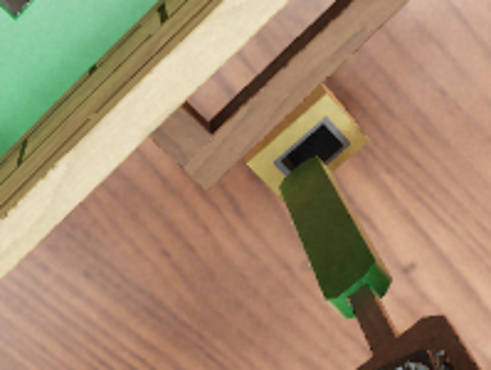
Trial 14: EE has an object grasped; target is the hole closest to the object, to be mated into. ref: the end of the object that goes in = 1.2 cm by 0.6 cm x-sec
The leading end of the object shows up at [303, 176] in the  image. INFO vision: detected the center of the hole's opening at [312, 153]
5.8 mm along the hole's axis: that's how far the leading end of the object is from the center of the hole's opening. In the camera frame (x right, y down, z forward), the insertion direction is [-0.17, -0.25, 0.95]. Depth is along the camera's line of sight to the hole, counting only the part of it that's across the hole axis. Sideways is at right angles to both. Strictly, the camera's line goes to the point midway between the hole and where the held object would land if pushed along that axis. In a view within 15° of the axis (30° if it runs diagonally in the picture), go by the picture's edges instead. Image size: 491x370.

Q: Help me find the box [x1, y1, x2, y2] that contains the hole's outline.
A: [280, 123, 343, 182]
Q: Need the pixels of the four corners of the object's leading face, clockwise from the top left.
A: [279, 180], [311, 154], [326, 171], [294, 197]
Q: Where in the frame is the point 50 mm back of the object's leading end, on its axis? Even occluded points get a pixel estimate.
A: [348, 267]
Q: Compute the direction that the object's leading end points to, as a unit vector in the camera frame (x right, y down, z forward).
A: [-0.16, -0.24, 0.96]
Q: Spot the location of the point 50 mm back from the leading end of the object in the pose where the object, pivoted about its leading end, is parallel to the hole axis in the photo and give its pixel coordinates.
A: [352, 267]
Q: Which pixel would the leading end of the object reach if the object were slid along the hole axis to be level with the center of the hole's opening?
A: [298, 168]
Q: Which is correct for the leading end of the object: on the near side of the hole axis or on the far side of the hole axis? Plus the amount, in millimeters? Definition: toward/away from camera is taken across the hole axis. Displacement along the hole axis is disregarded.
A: Far side, 1.7 mm
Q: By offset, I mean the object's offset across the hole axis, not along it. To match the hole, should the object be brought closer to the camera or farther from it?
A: Closer
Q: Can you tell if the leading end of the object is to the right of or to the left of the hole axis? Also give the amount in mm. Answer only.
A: Left, 4.7 mm
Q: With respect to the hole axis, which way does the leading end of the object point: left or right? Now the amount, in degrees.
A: Right, 0.7°
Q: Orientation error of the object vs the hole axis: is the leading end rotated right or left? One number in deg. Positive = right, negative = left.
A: 0.7
